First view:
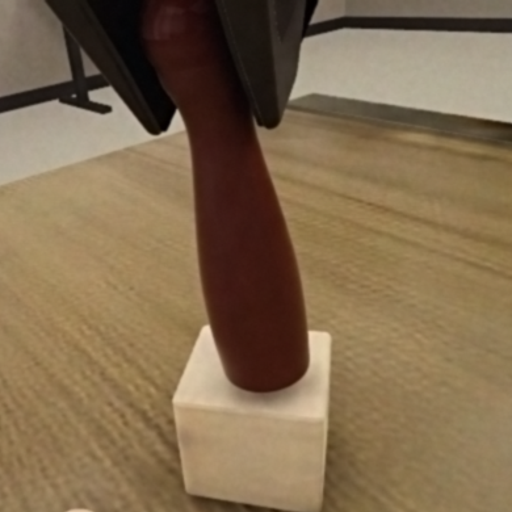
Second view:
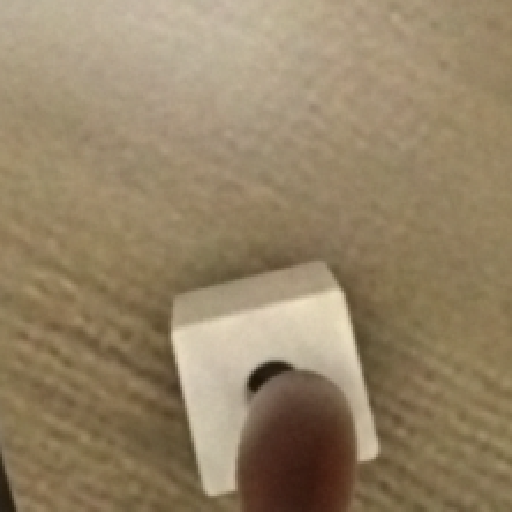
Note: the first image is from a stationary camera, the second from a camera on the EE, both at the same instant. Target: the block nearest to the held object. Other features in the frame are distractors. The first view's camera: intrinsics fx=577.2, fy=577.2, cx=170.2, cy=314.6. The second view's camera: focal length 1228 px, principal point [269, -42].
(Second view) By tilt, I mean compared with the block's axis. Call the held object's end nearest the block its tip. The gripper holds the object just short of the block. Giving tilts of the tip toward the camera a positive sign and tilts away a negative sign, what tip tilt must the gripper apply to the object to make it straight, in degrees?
-1.6°
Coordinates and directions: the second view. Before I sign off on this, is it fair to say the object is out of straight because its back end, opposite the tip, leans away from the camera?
Yes
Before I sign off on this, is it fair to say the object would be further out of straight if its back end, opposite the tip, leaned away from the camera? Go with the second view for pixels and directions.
Yes
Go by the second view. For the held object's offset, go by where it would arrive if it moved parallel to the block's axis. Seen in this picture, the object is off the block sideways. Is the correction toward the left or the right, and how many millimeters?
Toward the left, 2.8 mm
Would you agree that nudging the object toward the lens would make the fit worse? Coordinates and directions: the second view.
No
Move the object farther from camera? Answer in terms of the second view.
No
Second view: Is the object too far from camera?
Yes
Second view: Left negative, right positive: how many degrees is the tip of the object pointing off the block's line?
5.8°
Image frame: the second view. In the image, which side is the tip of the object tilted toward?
Right
